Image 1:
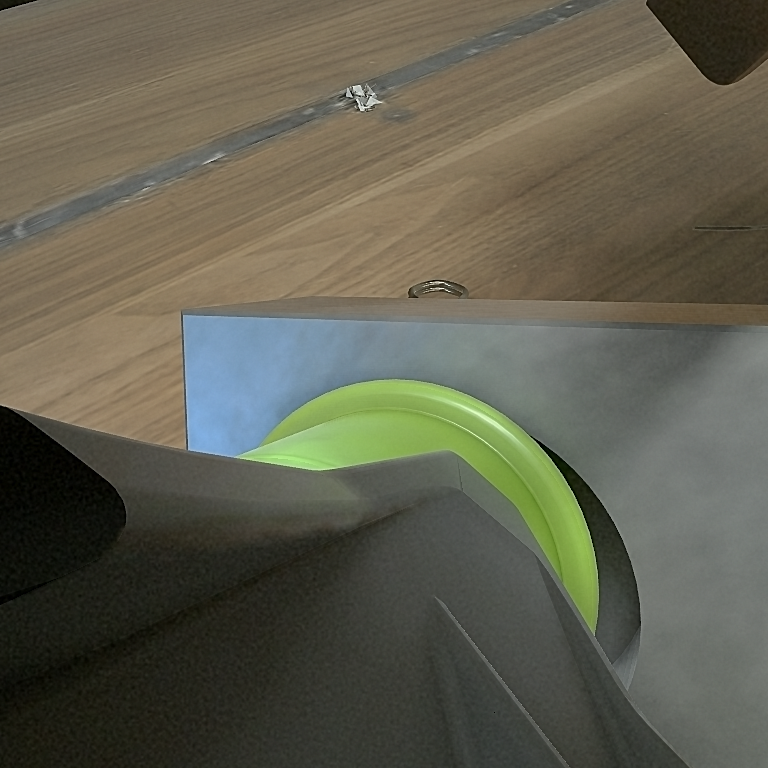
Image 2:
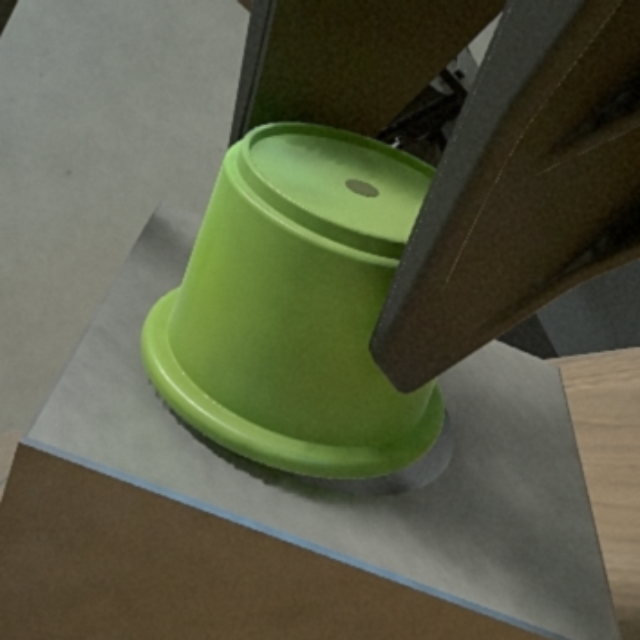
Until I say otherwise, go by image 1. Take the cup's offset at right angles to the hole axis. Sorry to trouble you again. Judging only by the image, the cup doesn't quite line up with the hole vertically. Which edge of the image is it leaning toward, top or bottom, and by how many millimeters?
Top, 4 mm
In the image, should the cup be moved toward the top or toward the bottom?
Bottom
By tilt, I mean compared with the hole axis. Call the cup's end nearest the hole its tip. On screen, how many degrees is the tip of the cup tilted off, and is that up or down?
5°, down
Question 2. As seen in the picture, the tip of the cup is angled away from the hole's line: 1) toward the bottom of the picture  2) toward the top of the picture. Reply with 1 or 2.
1
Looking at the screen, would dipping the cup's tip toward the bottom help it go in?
No
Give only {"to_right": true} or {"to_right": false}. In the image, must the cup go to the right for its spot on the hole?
{"to_right": true}
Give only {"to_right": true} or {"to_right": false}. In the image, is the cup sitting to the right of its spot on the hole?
{"to_right": false}
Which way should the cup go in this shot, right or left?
It should go right.
